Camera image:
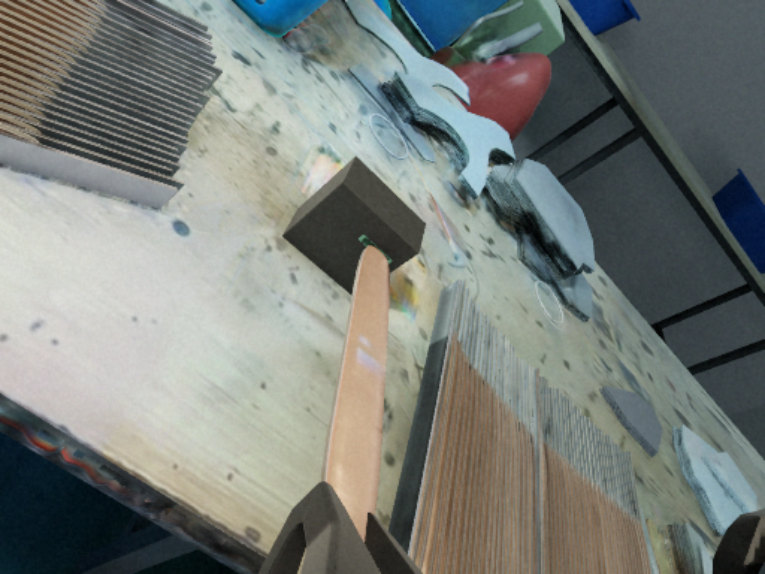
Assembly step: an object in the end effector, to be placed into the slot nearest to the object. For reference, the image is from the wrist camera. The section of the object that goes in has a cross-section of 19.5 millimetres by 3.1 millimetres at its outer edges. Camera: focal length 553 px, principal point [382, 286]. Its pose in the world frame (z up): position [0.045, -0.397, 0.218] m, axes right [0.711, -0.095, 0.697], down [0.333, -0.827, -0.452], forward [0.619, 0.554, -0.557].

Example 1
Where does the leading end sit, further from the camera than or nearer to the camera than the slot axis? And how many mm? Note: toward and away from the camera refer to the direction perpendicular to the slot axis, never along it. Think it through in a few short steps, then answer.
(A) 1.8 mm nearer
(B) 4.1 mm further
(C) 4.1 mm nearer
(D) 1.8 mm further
Leading end at [376, 251], slot at [375, 250]
Gap along the axis ≈ 6.6 mm
Pushed straight in, it lands at [379, 245]
Its miss has a component of 5.5 px nearer to the camera
Scale that way ≈ 1.33 px/mm
Offset = 5.5 / 1.33 = 4.1 mm
So: C

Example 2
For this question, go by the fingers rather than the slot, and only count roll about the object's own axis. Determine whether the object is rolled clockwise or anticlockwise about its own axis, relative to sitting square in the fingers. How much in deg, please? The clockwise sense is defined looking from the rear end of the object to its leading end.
Anticlockwise, 2°

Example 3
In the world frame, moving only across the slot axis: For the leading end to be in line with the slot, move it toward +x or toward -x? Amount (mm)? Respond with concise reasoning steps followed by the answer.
Move to the right ≈ -1.1 mm, along [0.80, -0.34, 0.50]
Move further from the camera ≈ 4.1 mm, along [0.46, -0.19, -0.87]
x: -1.1 × 0.8 + 4.1 × 0.46 = 1.0 mm
So: +x, 1.0 mm

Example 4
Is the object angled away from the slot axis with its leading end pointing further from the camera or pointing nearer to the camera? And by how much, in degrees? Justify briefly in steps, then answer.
Leading end at [376, 251]
50 mm back along its center line: [372, 293]
If it were straight, that would be at [357, 308]
The difference has a component of 16.9 px nearer to the camera
At about 1.42 px/mm, that's 16.9 / 1.42 = 11.9 mm
Its rear end leans asin(11.9 / 50) = 14° that way, so its leading end points further from the camera
So: Further, 14°

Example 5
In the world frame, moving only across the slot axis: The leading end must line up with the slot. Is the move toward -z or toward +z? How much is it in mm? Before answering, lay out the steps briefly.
Move to the right ≈ -1.1 mm, along [0.80, -0.34, 0.50]
Move further from the camera ≈ 4.1 mm, along [0.46, -0.19, -0.87]
z: -1.1 × 0.5 + 4.1 × -0.87 = -4.1 mm
So: -z, 4.1 mm

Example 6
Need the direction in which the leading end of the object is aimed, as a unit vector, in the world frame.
[0.41, 0.88, -0.25]

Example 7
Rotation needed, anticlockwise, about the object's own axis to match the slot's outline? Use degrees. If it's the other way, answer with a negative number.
-4

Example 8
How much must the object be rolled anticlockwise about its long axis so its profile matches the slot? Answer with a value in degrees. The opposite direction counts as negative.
-4

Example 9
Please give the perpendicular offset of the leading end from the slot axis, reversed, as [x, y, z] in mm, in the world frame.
[1.0, -0.4, -4.2]

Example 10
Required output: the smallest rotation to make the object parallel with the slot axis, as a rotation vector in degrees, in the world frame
[13, -6, 2]
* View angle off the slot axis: 38°
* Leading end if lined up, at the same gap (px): [373, 256]
